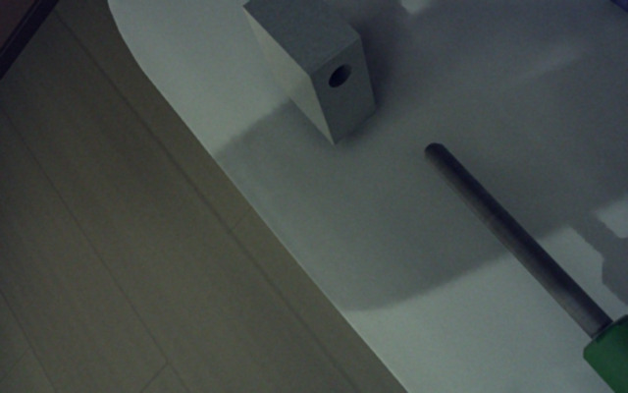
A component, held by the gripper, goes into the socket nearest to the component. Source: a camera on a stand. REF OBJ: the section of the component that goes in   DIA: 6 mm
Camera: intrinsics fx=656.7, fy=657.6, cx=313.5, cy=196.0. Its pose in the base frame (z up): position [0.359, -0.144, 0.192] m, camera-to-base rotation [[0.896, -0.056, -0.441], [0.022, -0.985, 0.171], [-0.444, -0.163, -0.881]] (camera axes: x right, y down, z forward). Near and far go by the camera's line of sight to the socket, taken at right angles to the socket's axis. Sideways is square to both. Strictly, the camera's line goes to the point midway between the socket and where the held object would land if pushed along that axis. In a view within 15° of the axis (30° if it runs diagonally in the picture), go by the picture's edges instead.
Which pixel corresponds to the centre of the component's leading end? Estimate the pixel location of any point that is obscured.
(429, 147)
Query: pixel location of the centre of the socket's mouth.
(340, 75)
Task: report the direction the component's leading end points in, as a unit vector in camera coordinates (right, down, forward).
[-0.55, -0.70, 0.47]
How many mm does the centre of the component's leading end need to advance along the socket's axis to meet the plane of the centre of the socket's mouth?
34 mm
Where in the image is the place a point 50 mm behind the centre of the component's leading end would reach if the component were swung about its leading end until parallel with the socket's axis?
(576, 293)
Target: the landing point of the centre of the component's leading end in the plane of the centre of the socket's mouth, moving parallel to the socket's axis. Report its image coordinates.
(348, 67)
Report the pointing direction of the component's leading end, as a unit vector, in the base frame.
[-0.66, 0.75, -0.06]
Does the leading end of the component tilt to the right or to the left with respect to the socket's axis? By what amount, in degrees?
Right, 2°
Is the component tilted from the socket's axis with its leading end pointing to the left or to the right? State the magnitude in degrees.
Right, 2°
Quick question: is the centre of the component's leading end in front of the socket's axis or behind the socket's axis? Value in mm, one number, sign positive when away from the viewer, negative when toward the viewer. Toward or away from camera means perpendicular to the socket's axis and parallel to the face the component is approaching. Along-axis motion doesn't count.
0
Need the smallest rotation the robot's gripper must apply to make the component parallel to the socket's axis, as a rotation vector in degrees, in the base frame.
[2, 2, 1]
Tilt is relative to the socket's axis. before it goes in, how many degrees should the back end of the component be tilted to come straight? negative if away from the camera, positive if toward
-3°
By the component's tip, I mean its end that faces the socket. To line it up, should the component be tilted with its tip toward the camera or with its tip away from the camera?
Tilt it 3° with its tip toward the camera.
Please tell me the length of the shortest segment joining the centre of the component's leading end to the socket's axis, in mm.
3 mm
